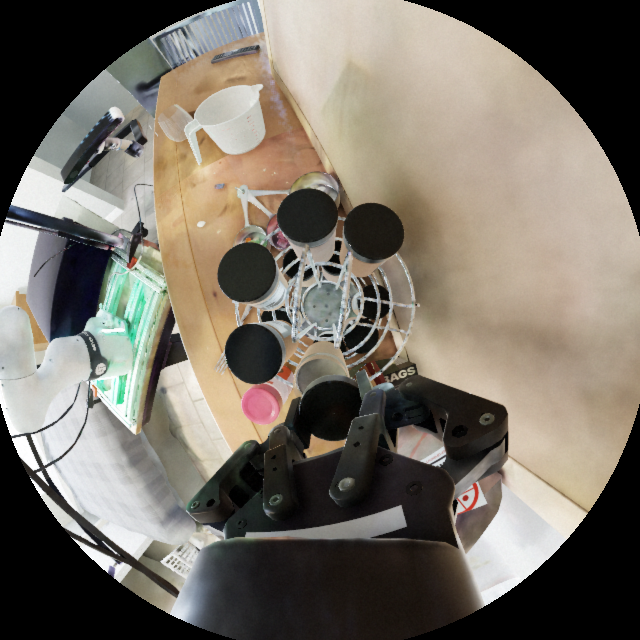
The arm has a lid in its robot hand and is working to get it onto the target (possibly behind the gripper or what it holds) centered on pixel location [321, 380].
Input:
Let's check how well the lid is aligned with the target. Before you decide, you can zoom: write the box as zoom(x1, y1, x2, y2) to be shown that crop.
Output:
zoom(260, 330, 380, 450)
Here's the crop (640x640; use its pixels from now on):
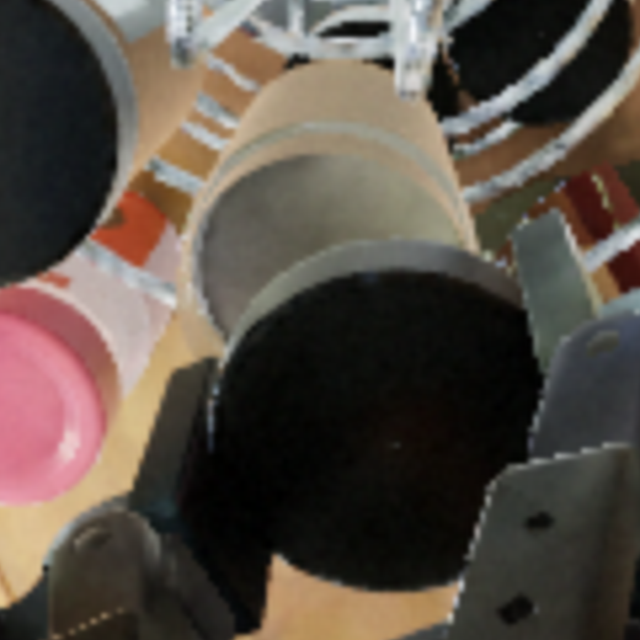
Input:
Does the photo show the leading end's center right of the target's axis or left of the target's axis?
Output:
Right
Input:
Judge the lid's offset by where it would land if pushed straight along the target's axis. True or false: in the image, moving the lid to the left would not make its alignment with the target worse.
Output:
True
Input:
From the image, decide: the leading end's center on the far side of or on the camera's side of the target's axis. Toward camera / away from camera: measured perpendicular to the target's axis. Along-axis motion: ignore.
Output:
Far side
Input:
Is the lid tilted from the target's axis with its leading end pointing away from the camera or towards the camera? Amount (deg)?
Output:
Towards, 2.8 deg
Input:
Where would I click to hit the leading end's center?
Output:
(395, 400)
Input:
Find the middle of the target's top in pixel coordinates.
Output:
(328, 270)
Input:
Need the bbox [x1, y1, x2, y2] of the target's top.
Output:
[200, 144, 458, 389]
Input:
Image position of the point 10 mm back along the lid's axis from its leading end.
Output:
(395, 436)
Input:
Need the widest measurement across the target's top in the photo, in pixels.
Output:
261 px
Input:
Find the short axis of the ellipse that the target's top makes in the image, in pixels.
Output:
243 px
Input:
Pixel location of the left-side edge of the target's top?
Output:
(197, 265)
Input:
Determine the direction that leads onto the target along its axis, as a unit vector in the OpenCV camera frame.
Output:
[0.04, -0.04, 1.00]
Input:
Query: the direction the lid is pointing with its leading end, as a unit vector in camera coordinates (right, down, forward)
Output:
[0.06, -0.08, 0.99]
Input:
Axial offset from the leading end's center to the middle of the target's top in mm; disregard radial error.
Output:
Unclear at this size: probably 7 to 26 mm. A closer look would settle it.
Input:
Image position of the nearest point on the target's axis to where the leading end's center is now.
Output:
(322, 323)
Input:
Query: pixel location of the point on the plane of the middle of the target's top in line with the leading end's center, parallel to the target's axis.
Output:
(392, 340)
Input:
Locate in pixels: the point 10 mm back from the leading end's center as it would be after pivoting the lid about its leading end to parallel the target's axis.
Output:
(396, 433)
